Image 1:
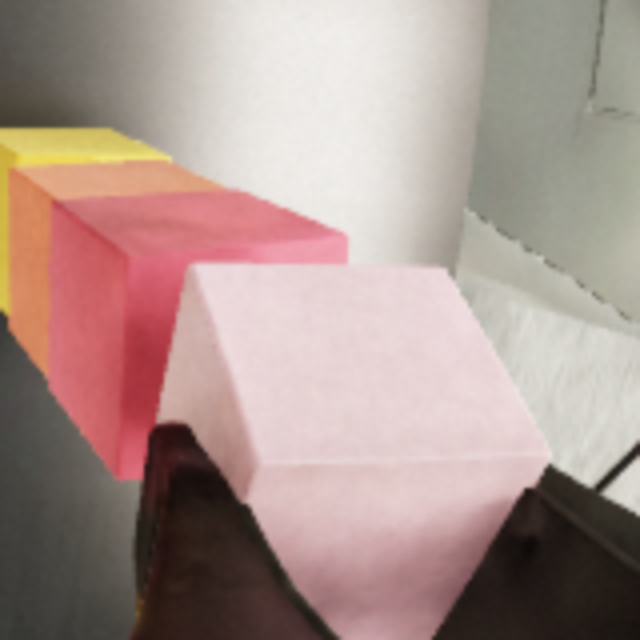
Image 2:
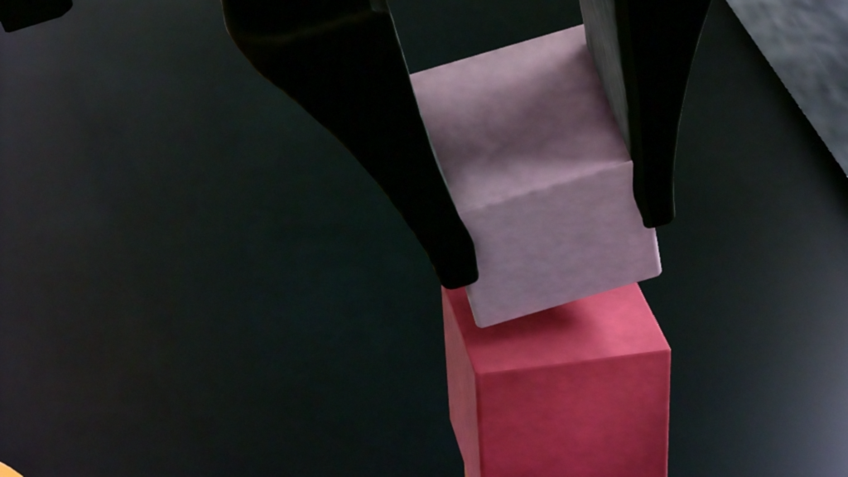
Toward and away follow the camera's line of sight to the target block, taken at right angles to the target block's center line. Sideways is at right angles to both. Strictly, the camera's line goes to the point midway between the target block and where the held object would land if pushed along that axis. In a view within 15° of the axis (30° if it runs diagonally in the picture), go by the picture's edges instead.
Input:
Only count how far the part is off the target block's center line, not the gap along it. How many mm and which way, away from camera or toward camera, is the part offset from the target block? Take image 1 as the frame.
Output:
2 mm toward the camera.
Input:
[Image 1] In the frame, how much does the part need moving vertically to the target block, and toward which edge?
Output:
3 mm, toward the bottom edge
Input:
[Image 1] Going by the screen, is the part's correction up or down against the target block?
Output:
The correction is down on the screen.
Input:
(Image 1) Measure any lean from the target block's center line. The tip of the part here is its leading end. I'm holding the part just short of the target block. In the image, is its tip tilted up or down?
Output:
Up
